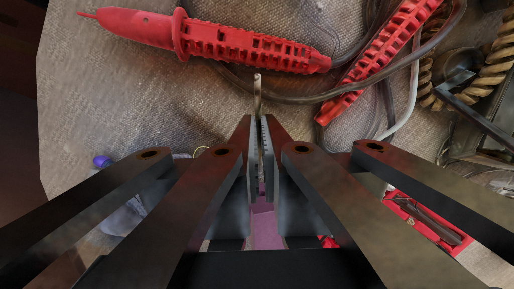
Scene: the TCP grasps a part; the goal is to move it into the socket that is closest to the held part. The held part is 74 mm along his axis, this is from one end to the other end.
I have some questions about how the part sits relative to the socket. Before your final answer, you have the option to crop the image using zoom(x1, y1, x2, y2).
zoom(220, 130, 320, 230)
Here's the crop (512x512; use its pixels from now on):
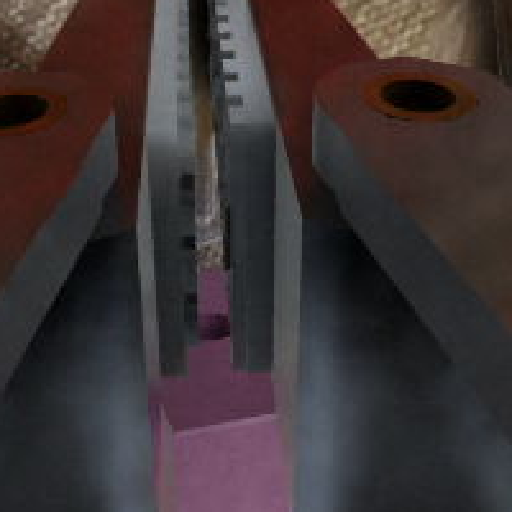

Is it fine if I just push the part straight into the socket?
No. Tilt the part's tail end 18° farther from the camera, pivoting on its leading end. Move the part 0.07 cm right and 0.82 cm farther from the camera. Then guide it straight in.

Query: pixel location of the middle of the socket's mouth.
(210, 326)

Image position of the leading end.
(203, 235)

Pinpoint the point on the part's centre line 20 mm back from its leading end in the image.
(201, 128)

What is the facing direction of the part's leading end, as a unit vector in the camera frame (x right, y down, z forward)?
[0.03, 0.85, 0.52]

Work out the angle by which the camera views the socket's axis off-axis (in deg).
59

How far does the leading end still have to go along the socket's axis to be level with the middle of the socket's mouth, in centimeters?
2.04 cm

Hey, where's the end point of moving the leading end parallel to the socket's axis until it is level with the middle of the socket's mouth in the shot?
(206, 354)

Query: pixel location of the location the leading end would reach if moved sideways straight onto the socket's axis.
(207, 213)
